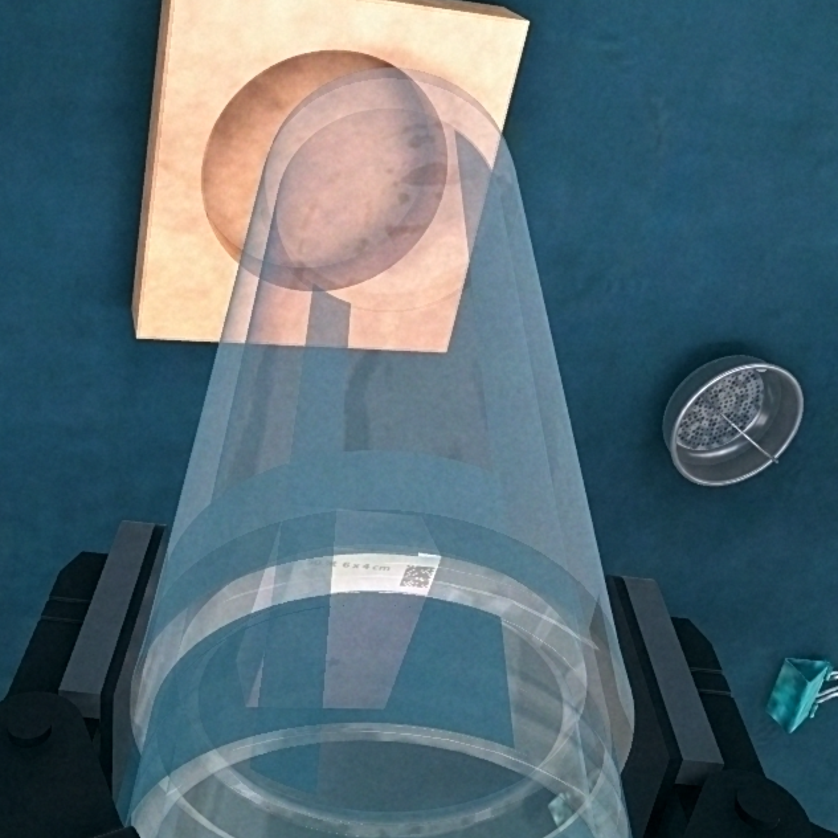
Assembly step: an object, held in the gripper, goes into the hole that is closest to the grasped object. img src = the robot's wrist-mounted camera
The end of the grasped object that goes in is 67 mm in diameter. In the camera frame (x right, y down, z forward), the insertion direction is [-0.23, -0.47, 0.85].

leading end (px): [388, 186]
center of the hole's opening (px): [327, 177]
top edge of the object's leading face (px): [391, 66]
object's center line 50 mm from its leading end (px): [386, 281]
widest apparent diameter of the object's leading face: 248 px
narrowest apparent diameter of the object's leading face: 225 px
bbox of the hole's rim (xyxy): [201, 50, 447, 291]
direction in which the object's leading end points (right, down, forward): [0.05, -0.55, 0.83]
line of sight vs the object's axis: 25°
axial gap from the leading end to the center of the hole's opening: 0.011 m
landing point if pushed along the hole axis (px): [377, 172]
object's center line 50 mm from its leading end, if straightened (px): [448, 262]
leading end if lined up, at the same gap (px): [336, 191]
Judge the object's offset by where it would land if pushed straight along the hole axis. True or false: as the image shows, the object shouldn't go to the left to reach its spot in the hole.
False
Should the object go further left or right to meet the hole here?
left
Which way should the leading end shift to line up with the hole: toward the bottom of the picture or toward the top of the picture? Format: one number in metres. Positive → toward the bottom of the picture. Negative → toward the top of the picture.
0.000
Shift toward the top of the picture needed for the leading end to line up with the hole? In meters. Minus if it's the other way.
0.000
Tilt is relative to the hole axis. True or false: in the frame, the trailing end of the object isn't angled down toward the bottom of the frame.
False
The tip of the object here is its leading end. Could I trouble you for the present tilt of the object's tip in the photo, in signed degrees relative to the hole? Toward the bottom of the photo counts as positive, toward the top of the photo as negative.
-5°
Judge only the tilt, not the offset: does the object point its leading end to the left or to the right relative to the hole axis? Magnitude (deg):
right, 16°
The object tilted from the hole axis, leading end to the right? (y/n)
yes
